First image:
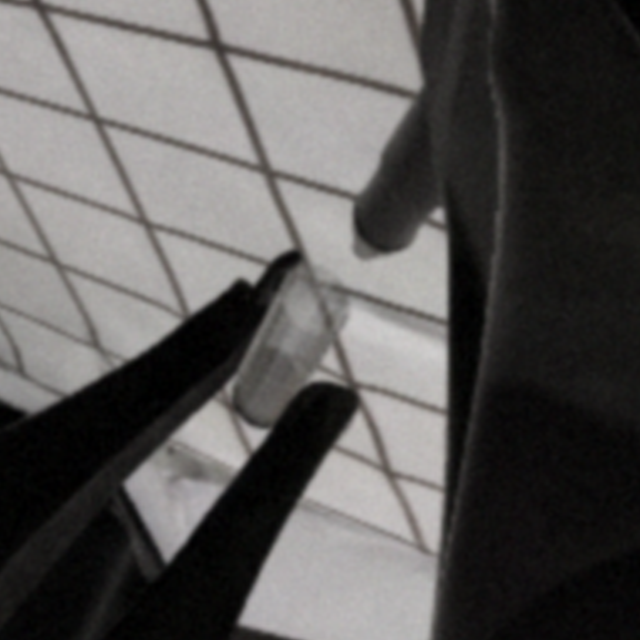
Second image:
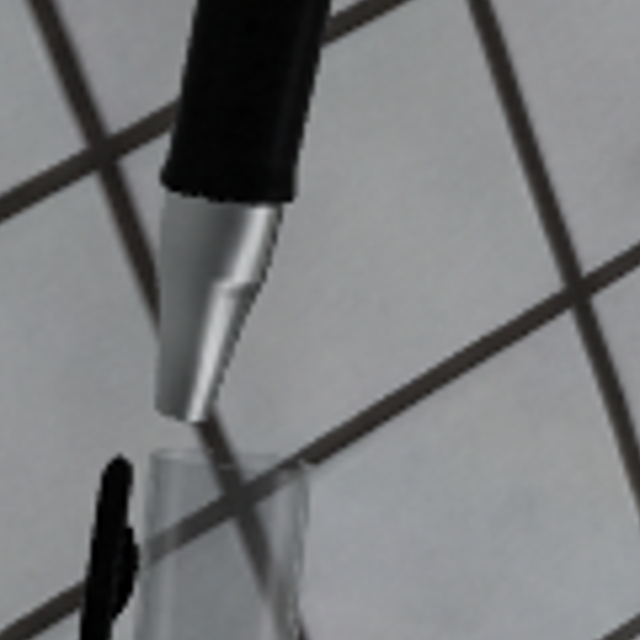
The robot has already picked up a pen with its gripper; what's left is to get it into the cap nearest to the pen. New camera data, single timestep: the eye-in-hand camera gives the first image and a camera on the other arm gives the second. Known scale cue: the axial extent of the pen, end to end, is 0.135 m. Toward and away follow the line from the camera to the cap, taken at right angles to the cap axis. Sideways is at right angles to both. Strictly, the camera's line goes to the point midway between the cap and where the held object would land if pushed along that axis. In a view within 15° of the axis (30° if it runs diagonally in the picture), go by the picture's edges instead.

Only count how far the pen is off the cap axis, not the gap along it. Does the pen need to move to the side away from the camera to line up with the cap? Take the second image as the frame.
No
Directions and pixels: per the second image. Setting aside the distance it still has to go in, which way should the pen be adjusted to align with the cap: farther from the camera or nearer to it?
Nearer
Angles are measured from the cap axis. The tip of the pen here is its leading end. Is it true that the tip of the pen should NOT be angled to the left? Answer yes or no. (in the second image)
yes
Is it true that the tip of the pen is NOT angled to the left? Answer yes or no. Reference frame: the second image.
no
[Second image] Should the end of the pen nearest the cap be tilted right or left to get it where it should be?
right
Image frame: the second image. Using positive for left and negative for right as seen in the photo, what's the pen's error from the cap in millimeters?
+3 mm
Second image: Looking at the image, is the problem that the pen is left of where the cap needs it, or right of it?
It's left of it.
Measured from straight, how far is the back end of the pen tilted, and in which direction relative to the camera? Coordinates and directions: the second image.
7.3°, toward the camera
